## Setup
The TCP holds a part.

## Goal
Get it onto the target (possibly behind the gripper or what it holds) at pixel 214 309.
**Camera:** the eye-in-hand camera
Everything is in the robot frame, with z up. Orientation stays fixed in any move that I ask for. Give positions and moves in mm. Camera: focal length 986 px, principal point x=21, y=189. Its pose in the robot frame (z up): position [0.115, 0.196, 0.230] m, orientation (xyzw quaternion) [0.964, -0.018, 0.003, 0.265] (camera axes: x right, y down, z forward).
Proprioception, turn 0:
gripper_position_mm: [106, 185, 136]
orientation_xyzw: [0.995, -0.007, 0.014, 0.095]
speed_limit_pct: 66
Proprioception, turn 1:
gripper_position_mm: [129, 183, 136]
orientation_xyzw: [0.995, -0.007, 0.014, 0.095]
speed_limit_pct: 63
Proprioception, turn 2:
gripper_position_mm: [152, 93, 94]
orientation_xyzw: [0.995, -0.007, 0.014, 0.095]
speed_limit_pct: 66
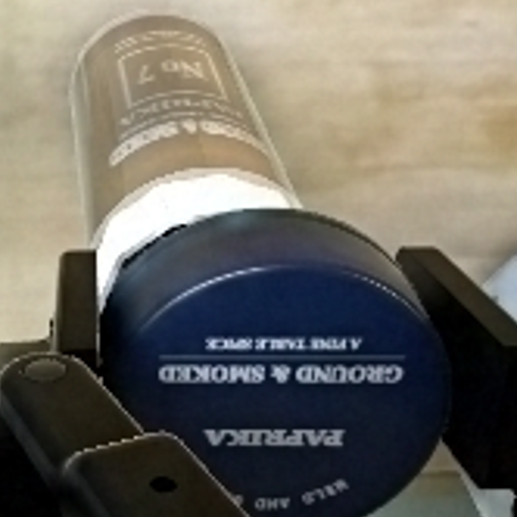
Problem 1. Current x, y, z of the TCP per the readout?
[152, 93, 94]
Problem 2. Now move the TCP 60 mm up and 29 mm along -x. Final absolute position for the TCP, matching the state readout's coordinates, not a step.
[123, 93, 154]
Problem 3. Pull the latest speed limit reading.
66%
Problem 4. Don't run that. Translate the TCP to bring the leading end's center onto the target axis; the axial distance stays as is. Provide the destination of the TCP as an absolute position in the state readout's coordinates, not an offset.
[152, 79, 94]
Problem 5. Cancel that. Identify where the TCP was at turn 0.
[106, 185, 136]
